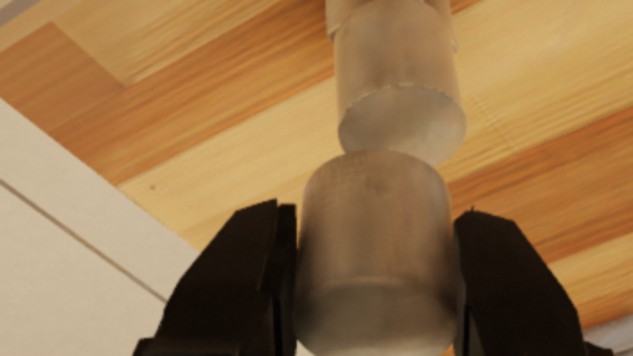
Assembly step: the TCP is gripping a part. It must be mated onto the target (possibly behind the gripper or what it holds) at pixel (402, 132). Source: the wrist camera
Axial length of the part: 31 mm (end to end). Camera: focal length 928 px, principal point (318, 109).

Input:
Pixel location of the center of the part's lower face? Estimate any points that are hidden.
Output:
(376, 197)

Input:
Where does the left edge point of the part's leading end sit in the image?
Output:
(303, 200)

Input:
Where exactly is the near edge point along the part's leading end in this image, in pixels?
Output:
(370, 145)

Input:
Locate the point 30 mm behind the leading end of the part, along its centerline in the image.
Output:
(374, 327)

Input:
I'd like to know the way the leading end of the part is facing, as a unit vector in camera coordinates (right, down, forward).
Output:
[0.06, -0.68, 0.73]

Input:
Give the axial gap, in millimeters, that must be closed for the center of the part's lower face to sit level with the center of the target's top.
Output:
24.7 mm

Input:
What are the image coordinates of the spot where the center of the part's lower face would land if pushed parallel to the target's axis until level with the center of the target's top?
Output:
(369, 110)

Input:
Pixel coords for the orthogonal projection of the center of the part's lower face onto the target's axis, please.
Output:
(412, 219)

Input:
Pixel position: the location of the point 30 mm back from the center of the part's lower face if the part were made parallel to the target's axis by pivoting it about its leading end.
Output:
(387, 330)

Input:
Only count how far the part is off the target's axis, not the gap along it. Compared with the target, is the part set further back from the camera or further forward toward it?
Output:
Further forward

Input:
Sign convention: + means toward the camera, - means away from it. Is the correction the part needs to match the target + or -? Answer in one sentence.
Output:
The correction is -.

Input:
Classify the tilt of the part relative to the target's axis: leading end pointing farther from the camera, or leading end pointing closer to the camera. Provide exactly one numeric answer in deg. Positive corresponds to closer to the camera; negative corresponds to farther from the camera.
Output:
-2
